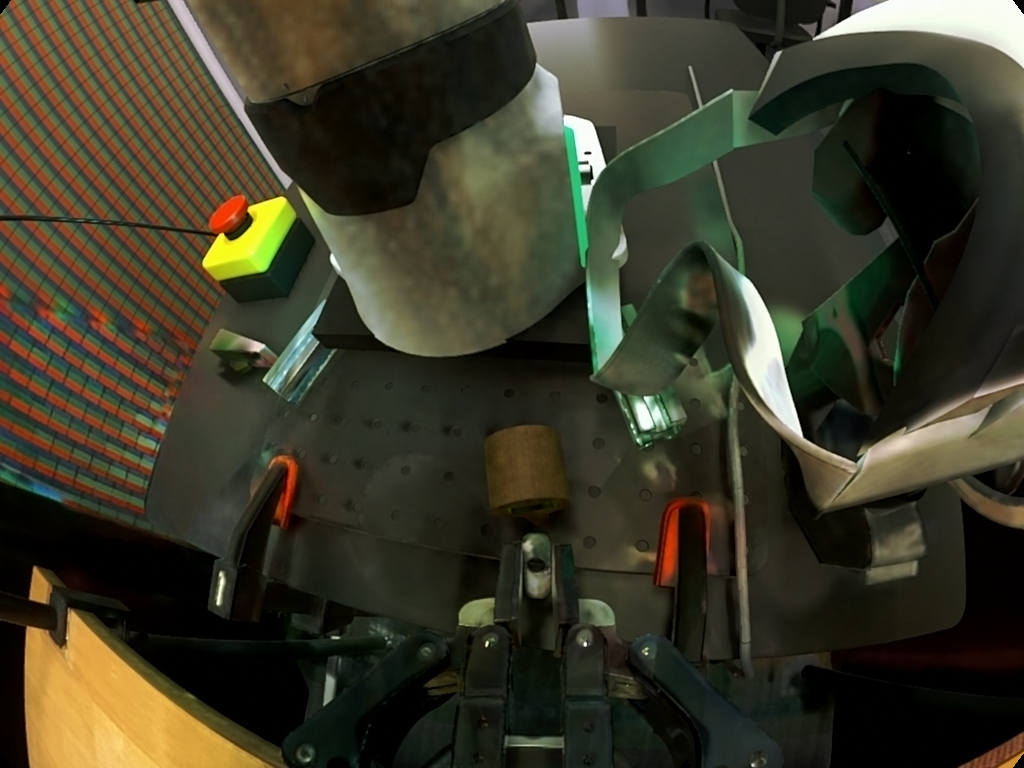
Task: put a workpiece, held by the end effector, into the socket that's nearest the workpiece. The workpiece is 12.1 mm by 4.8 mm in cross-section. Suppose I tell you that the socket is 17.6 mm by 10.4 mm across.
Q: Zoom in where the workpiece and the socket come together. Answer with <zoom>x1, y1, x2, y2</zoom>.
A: <zoom>450, 490, 600, 640</zoom>
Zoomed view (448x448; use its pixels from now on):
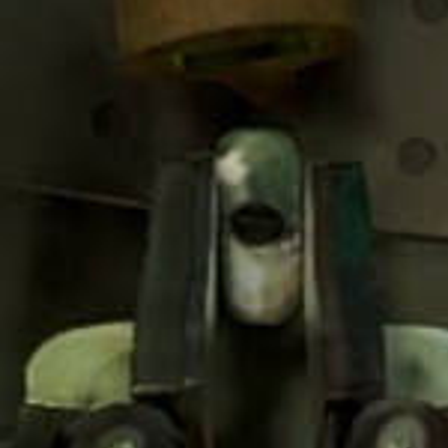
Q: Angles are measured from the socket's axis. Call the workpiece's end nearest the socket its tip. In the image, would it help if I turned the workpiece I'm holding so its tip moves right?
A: No
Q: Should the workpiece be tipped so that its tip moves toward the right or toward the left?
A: Its tip should move toward the left.
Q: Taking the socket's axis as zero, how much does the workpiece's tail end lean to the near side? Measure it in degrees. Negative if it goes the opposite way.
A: -2
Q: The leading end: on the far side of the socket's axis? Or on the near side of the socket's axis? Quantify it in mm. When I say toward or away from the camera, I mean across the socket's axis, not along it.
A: 4 mm to the far side
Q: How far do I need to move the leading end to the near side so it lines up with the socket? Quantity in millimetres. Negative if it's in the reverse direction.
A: 4
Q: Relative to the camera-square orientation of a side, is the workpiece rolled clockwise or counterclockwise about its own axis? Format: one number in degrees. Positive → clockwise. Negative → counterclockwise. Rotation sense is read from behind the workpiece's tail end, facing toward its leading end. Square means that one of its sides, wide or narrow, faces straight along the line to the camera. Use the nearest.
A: 2
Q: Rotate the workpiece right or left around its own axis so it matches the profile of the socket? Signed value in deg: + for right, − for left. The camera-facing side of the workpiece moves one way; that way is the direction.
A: -9
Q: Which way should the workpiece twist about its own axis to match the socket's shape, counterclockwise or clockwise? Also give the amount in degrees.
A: 9° counterclockwise
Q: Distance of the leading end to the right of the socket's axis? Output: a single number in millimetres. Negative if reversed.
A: 0
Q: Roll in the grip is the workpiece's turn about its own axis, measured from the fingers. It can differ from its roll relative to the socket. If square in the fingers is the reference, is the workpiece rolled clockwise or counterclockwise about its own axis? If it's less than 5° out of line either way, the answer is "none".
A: none
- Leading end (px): (255, 129)
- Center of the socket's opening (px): (242, 54)
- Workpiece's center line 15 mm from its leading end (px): (258, 241)
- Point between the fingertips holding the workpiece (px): (260, 205)
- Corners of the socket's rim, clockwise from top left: (169, 56), (305, 35), (312, 52), (184, 71)
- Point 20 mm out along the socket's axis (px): (261, 203)
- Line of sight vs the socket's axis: 77°
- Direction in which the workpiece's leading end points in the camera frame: [-0.01, -0.89, 0.45]
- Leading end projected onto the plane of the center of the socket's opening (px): (246, 60)
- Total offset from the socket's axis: 4 mm
